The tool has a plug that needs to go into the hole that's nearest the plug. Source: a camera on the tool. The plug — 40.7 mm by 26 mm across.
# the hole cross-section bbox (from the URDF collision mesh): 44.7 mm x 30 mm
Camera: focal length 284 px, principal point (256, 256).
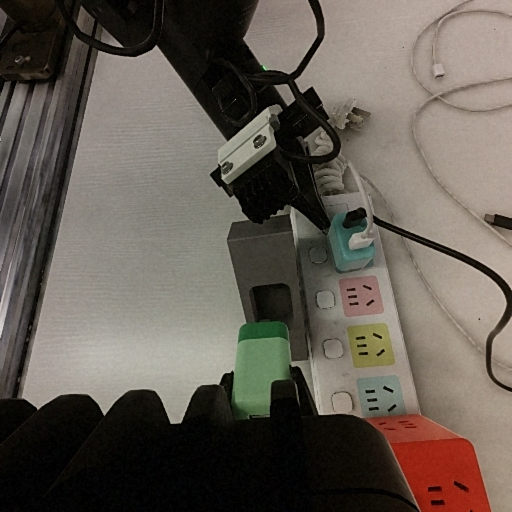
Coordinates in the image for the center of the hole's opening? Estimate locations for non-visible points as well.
(272, 309)
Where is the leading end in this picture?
(266, 328)
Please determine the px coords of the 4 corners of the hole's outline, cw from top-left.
(247, 287), (289, 282), (295, 329), (257, 333)
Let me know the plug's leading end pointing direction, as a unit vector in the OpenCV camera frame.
[0.03, -0.48, 0.88]
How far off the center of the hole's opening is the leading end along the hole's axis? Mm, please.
37.8 mm
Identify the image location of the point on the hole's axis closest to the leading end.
(273, 347)
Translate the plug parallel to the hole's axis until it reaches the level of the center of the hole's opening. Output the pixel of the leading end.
(266, 292)
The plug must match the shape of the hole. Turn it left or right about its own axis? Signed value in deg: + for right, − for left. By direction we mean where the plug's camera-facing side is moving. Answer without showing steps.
-3
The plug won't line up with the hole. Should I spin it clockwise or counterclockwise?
Spin it 3° counterclockwise.
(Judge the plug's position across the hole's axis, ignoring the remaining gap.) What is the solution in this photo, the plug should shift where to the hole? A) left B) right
B
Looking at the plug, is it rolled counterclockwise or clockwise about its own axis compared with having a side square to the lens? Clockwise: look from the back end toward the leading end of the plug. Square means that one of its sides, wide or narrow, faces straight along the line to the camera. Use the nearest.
counterclockwise
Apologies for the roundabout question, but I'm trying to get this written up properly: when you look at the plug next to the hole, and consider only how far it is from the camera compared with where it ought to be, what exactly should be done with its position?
Move it farther from the camera
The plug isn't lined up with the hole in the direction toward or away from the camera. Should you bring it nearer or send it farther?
Farther
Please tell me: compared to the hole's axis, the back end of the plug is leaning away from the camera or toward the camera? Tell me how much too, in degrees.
0 degrees
